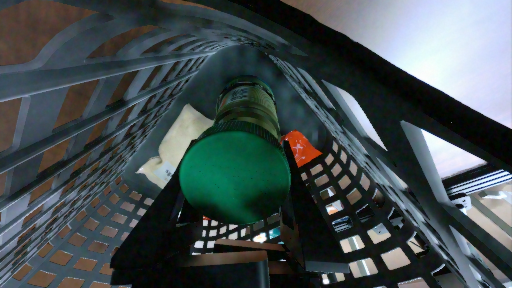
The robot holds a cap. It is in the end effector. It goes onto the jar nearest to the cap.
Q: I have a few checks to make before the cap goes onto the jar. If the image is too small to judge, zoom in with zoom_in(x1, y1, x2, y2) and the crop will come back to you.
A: zoom_in(170, 60, 330, 220)
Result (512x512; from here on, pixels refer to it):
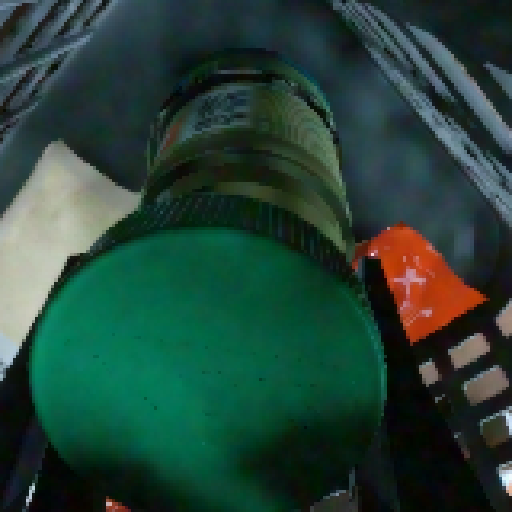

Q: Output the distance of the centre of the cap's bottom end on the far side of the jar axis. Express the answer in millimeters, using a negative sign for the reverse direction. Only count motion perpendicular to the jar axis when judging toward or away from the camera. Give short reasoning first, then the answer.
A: Leading end at (219, 343), jar at (240, 278)
Gap along the axis ≈ 32.1 mm
Pushed straight on, it lands at (229, 256)
Its miss has a component of 21.2 px nearer to the camera
Scale that way ≈ 2.89 px/mm
Offset = 21.2 / 2.89 = 7.3 mm
So: -7.3

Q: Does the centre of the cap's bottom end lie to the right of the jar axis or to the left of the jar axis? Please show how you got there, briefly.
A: Leading end at (219, 343), jar at (240, 278)
Gap along the axis ≈ 32.1 mm
Pushed straight on, it lands at (229, 256)
Its miss has a component of 13.3 px to the left
Scale that way ≈ 3.67 px/mm
Offset = 13.3 / 3.67 = 3.6 mm
So: left

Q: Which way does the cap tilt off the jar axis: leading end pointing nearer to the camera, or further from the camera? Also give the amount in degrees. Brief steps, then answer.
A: Leading end at (219, 343)
20 mm back along its center line: (207, 398)
If it were straight, that would be at (209, 420)
The difference has a component of 18.3 px nearer to the camera
At about 3.34 px/mm, that's 18.3 / 3.34 = 5.5 mm
Its tail end leans asin(5.5 / 20) = 16° that way, so its leading end points further from the camera
So: 16 degrees further

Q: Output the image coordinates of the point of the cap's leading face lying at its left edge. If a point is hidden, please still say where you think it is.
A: (64, 325)

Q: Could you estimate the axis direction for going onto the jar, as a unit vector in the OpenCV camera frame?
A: [0.00, -0.61, 0.79]

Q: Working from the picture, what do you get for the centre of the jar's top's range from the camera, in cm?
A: 14.3 cm

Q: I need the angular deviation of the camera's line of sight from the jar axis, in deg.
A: 39

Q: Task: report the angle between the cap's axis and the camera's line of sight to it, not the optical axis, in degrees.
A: 31

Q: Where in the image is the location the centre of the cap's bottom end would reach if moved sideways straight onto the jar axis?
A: (232, 366)
